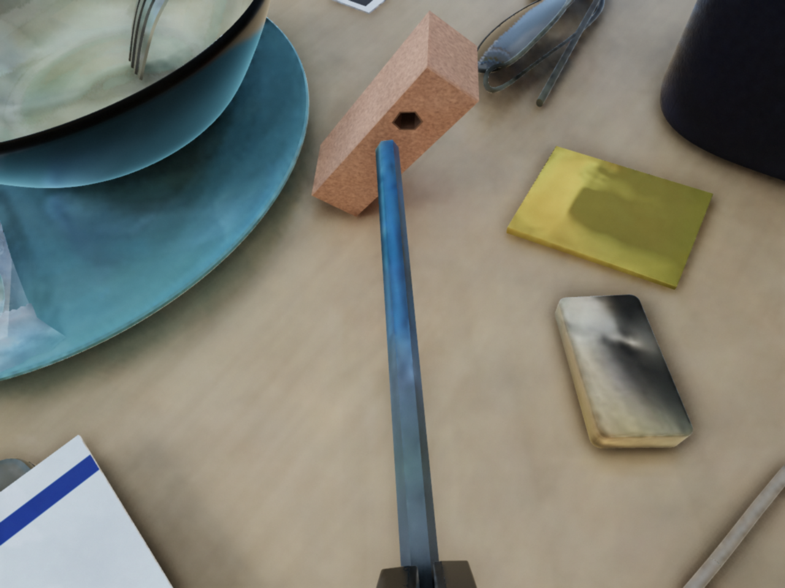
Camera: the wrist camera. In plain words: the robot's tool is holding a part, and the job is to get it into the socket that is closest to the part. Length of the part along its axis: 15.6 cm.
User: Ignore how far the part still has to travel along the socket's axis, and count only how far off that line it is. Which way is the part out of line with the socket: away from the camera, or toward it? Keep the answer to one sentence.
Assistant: It is out of line toward the camera.
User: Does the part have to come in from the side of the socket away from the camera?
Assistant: No
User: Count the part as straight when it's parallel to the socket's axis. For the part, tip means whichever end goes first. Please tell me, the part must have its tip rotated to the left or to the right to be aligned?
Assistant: To the right.
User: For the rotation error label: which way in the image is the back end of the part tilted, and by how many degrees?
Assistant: Right, 7°
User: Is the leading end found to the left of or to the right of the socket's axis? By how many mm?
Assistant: left, 6.4 mm
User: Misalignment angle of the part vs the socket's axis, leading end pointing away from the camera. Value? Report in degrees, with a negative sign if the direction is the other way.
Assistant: 3
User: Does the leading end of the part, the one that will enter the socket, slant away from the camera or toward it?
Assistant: away
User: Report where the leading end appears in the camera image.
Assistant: [386, 146]
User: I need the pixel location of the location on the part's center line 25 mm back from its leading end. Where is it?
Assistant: [391, 201]
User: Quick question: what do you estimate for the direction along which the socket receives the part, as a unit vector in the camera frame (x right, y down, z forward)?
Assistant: [0.06, -0.85, 0.52]
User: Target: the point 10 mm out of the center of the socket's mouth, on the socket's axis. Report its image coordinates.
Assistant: [406, 140]
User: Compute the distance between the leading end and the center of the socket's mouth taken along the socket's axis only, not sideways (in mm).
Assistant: 20.7 mm
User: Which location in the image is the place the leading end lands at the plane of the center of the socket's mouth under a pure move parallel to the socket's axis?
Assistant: [390, 104]
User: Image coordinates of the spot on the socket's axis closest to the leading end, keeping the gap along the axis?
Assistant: [405, 162]
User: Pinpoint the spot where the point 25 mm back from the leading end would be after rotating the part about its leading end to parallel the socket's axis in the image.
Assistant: [381, 204]
